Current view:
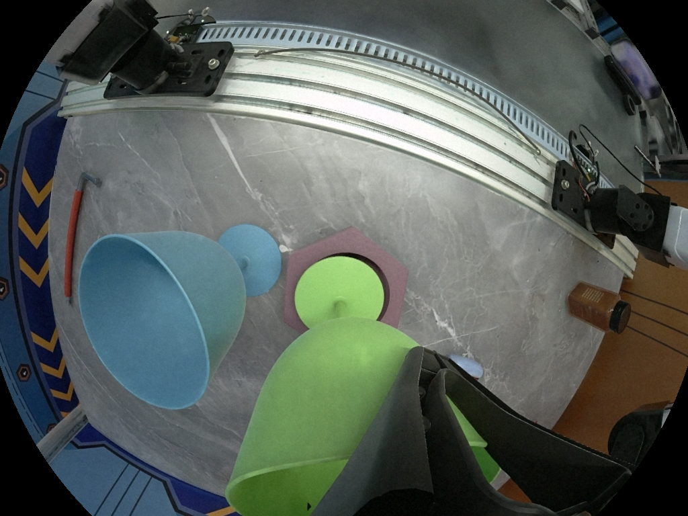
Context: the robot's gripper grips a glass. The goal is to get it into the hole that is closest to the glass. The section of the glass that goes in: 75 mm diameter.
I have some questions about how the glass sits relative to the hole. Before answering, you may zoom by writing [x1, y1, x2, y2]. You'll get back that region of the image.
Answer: [220, 186, 550, 516]
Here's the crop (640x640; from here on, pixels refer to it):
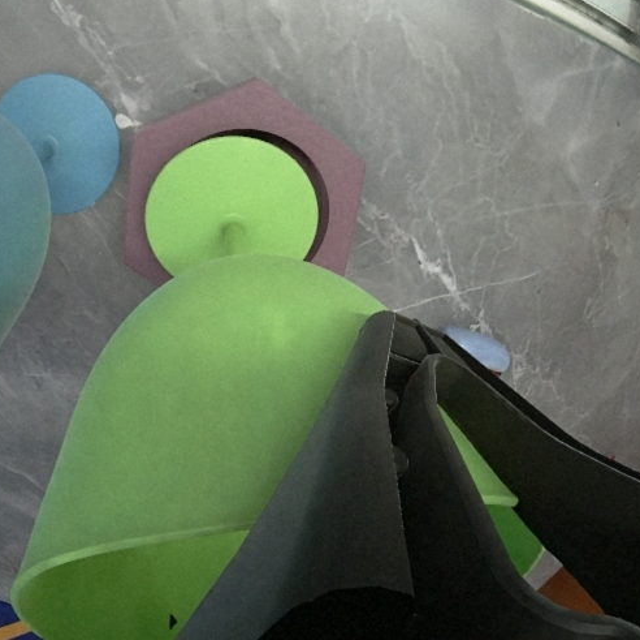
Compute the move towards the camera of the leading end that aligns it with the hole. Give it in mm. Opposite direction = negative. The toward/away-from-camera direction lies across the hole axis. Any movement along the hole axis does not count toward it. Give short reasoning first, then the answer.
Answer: Leading end at (232, 220), hole at (242, 216)
Gap along the axis ≈ 5.9 mm
Pushed straight in, it lands at (231, 216)
Its miss has a component of 1.3 px nearer to the camera
Scale that way ≈ 2.13 px/mm
Offset = 1.3 / 2.13 = 0.6 mm
=> -0.6
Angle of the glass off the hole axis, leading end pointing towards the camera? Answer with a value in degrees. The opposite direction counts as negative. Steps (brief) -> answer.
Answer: Leading end at (232, 220)
50 mm back along its center line: (239, 279)
If it were straight, that would be at (236, 270)
The difference has a component of 9.2 px further from the camera
At about 2.66 px/mm, that's 9.2 / 2.66 = 3.5 mm
Its rear end leans asin(3.5 / 50) = 4° that way, so its leading end points nearer to the camera
=> +4
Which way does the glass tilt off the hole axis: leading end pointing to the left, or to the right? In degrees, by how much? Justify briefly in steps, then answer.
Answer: Leading end at (232, 220)
50 mm back along its center line: (239, 279)
If it were straight, that would be at (236, 270)
The difference has a component of 2.1 px to the right
At about 2.99 px/mm, that's 2.1 / 2.99 = 0.7 mm
Its rear end leans asin(0.7 / 50) = 1° that way, so its leading end points to the left
=> left, 1°
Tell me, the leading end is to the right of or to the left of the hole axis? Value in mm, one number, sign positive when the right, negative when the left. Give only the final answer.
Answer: -4.9
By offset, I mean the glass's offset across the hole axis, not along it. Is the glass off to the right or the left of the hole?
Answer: It's off to the left.
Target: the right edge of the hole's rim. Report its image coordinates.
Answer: (329, 204)
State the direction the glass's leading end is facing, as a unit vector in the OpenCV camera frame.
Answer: [-0.07, -0.24, 0.97]
